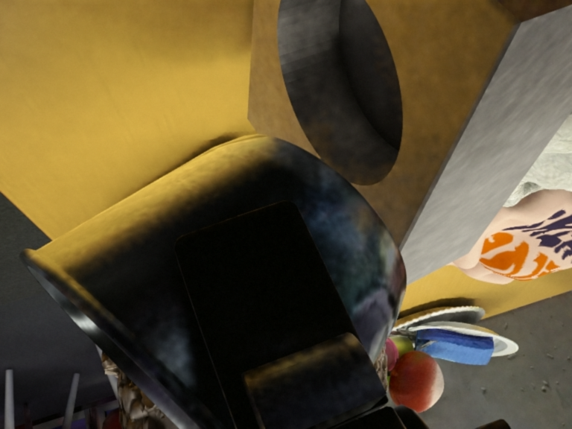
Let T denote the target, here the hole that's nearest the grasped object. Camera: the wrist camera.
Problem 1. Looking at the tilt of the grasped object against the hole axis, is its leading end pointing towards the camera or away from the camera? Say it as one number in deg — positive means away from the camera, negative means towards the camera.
7
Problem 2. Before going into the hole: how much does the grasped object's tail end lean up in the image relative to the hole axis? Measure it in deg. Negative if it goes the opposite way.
-19
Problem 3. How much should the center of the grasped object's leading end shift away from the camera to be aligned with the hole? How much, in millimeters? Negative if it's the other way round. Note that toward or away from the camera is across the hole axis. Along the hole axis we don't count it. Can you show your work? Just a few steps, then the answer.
Leading end at (315, 222), hole at (331, 82)
Gap along the axis ≈ 33.8 mm
Pushed straight in, it lands at (419, 176)
Its miss has a component of 49.2 px towards the camera
Scale that way ≈ 1.8 px/mm
Offset = 49.2 / 1.8 = 27.3 mm
Final answer: 27.3
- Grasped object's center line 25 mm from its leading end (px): (248, 291)
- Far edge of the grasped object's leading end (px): (270, 232)
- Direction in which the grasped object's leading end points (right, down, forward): [0.65, -0.65, 0.39]
